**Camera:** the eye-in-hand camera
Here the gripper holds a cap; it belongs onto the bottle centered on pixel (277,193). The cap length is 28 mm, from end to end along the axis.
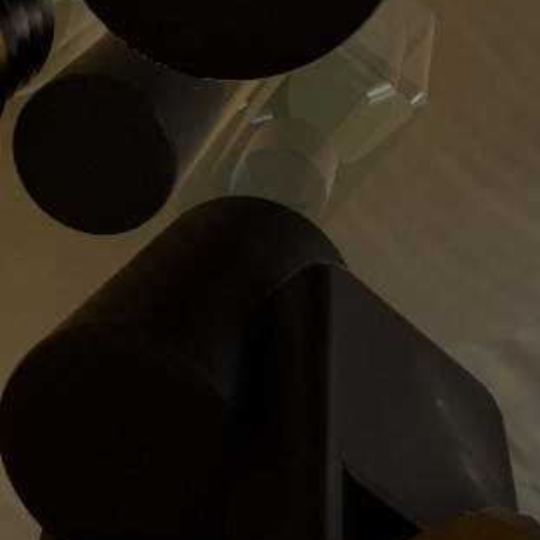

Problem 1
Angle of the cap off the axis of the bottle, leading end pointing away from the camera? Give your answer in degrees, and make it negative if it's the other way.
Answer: 1
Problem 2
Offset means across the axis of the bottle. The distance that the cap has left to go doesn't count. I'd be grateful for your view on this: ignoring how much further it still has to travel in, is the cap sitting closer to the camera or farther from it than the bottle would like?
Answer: closer
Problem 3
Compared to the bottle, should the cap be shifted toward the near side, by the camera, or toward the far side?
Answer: Toward the far side, 8 mm.
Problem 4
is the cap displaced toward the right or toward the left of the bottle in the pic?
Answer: toward the right
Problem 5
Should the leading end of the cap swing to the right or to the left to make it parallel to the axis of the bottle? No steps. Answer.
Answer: left
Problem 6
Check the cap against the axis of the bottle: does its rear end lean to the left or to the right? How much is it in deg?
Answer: left, 8°
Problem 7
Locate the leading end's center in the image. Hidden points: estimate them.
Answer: [250, 299]
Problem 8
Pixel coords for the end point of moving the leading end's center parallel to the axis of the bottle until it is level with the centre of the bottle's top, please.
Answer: [311, 140]
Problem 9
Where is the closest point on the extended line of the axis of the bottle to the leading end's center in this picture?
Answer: [206, 365]
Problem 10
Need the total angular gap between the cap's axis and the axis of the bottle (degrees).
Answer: 8°
